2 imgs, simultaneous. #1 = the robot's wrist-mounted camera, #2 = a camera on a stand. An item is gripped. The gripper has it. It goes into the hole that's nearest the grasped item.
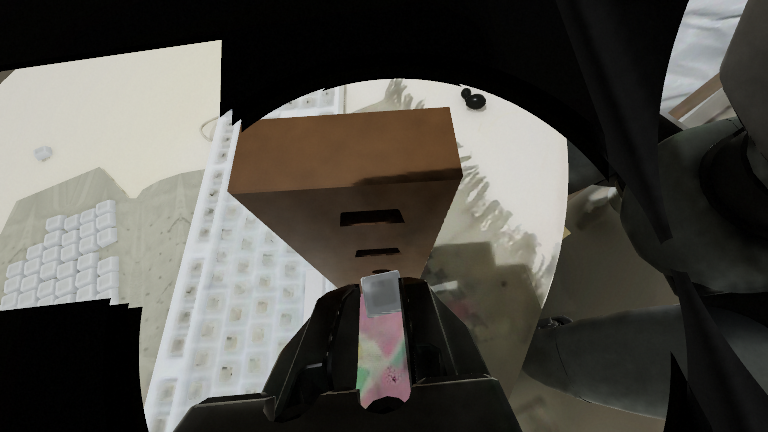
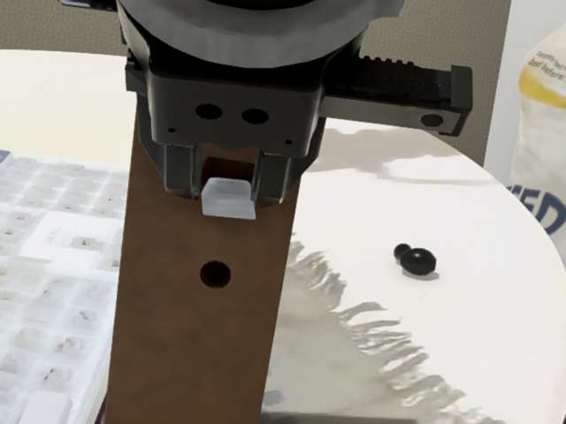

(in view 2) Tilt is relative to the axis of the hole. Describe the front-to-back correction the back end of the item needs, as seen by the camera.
Leaning toward the camera
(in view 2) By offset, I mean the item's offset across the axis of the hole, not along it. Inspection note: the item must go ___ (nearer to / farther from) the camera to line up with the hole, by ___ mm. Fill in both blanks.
Nearer to, 1 mm
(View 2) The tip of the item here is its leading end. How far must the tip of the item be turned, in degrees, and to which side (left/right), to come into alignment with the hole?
8.7 degrees, right
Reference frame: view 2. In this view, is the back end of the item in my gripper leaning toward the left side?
No
